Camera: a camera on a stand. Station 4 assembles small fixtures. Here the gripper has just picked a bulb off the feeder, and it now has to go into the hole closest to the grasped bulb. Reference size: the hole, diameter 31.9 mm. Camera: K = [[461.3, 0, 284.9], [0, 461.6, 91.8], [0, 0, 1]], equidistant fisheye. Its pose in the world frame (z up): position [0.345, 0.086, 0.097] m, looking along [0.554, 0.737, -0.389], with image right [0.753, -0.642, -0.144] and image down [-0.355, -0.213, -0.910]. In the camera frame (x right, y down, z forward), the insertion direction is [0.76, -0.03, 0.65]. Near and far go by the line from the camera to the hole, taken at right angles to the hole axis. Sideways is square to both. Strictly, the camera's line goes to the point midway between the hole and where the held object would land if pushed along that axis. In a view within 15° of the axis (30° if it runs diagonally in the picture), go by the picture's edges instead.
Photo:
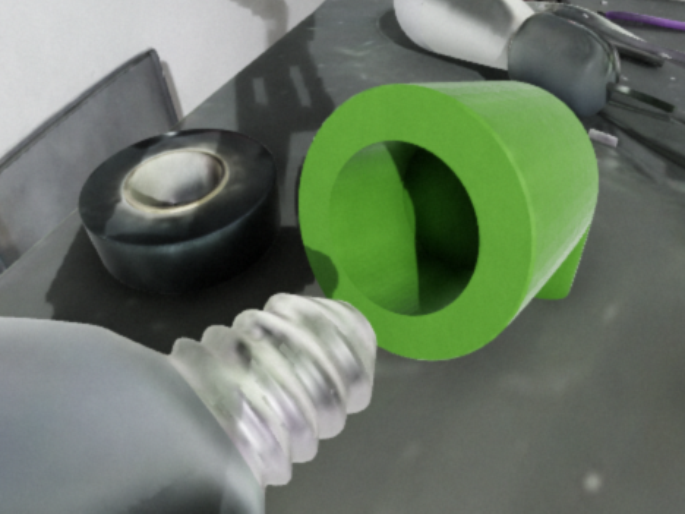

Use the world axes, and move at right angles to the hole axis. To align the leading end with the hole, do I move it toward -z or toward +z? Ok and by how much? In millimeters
-z, 0.7 mm

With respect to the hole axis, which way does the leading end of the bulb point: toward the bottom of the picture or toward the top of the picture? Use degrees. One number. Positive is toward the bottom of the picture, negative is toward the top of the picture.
-9

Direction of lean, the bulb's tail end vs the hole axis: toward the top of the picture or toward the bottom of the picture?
Down

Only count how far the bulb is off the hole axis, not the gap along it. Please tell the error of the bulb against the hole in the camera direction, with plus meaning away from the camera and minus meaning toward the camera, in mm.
-9.5 mm

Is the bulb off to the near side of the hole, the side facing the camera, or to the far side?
near

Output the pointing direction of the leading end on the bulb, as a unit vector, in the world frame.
[0.99, 0.01, -0.12]

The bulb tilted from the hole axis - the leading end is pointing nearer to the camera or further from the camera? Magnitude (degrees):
Nearer, 9°

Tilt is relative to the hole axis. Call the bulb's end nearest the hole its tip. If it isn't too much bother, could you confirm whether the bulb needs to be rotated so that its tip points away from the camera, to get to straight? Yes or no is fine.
Yes

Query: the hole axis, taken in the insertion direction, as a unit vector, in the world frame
[0.94, 0.00, -0.33]

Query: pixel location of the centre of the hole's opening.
(395, 231)

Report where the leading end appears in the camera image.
(356, 323)

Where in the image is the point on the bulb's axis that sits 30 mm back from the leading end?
(123, 469)

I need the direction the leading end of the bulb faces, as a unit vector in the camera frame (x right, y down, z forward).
[0.76, -0.25, 0.60]

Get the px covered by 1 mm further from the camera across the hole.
4.6

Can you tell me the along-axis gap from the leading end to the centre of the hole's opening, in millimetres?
25.2 mm

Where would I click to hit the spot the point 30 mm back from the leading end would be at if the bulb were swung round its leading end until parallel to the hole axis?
(106, 430)

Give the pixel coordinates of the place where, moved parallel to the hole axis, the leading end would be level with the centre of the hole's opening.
(462, 259)
